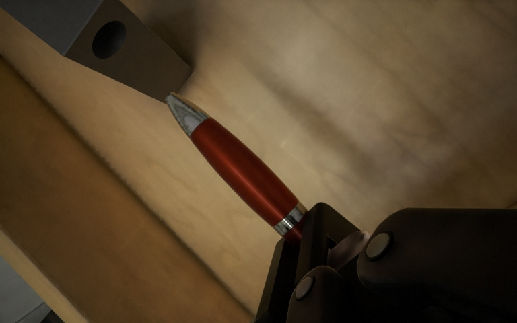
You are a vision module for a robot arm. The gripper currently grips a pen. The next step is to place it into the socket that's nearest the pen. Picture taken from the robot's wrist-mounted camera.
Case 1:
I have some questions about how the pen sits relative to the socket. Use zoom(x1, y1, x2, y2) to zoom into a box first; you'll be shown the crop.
zoom(0, 0, 320, 320)
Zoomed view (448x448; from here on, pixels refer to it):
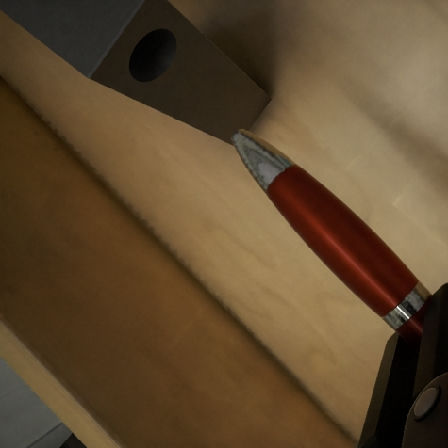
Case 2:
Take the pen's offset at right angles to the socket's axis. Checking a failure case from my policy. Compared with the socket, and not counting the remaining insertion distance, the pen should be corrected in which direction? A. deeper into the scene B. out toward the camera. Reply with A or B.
A
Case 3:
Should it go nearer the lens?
No
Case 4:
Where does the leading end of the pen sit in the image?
x=236, y=134
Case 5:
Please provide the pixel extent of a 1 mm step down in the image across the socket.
4.0
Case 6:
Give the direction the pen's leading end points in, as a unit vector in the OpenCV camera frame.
[-0.70, -0.71, 0.08]
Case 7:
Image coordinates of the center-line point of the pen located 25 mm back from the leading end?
x=311, y=210
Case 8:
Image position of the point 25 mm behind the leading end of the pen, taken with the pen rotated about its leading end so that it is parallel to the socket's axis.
x=322, y=199
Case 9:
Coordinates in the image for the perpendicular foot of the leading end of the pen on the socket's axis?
x=254, y=133
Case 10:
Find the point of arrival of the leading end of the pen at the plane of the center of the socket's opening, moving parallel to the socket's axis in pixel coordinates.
x=129, y=51
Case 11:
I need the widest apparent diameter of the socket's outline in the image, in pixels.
60
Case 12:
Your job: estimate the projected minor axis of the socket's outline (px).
39
